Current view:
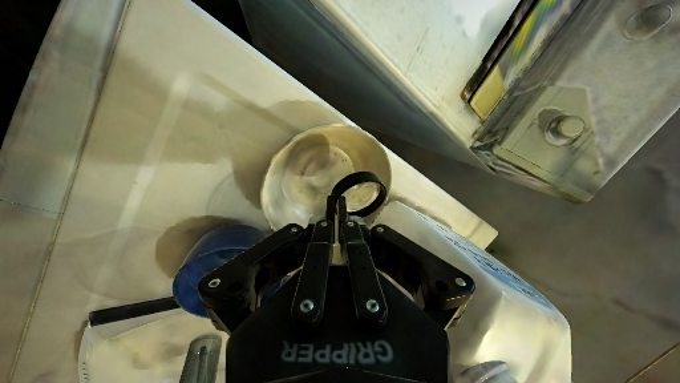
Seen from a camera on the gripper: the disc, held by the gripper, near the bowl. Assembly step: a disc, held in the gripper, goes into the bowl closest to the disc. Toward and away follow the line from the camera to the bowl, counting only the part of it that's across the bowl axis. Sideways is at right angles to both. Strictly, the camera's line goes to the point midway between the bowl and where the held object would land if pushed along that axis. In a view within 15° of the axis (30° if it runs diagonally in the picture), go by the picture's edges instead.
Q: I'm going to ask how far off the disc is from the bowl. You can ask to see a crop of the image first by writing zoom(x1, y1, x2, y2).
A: zoom(190, 20, 500, 330)
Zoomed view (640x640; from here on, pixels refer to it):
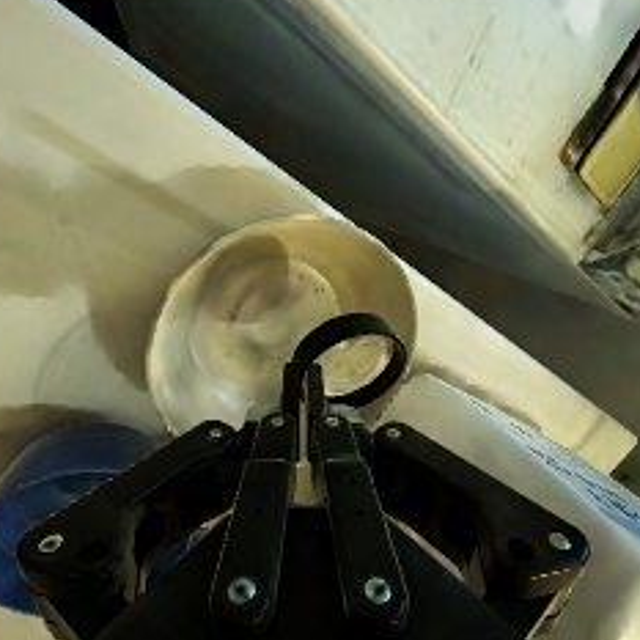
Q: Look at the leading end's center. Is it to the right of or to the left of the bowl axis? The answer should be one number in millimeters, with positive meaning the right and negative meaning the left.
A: 19.1
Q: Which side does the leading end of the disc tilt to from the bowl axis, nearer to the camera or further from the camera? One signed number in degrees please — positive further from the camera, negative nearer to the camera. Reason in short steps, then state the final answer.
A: Leading end at [342, 355]
10 mm back along its center line: [351, 371]
If it were straight, that would be at [352, 365]
The difference has a component of 4.6 px further from the camera
At about 1.85 px/mm, that's 4.6 / 1.85 = 2.5 mm
Its tail end leans asin(2.5 / 10) = 14° that way, so its leading end points nearer to the camera
Final answer: -14
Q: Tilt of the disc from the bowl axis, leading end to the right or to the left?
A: right
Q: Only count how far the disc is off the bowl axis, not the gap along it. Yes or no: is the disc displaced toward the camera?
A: Yes
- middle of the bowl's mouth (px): [295, 360]
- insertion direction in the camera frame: [-0.32, -0.43, 0.84]
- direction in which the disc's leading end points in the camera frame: [-0.30, -0.68, 0.67]
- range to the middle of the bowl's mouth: 20.8 cm
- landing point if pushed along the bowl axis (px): [323, 333]
